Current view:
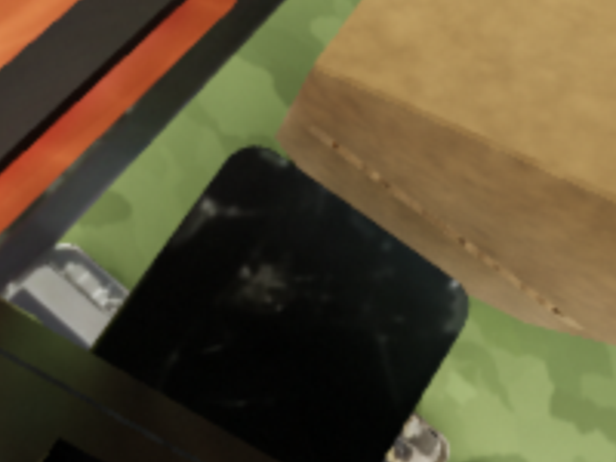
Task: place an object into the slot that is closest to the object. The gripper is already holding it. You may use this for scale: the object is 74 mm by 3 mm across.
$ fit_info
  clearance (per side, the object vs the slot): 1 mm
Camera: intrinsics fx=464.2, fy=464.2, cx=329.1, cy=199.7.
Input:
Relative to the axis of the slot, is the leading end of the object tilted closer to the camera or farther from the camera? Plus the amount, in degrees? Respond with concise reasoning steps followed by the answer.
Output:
If it were straight, the object would be seen about 77° from end-on
It's seen about 81° from end-on
Its back end leans 81 - 77 = 4° farther from the camera, so its leading end points closer to the camera
Final answer: 4° closer
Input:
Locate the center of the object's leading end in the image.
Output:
(368, 218)
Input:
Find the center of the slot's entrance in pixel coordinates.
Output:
(451, 233)
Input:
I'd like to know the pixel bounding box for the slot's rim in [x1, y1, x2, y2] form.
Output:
[329, 141, 566, 316]
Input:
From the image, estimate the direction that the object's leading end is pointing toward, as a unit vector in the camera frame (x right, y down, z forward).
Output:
[0.55, -0.82, 0.14]
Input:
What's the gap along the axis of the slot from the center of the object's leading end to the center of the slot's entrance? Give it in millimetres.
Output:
8.5 mm
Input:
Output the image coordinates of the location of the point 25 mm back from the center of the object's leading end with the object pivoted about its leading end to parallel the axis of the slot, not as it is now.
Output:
(313, 302)
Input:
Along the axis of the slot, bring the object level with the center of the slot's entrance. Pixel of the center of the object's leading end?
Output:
(386, 191)
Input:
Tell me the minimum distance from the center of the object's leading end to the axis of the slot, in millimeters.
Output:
19.6
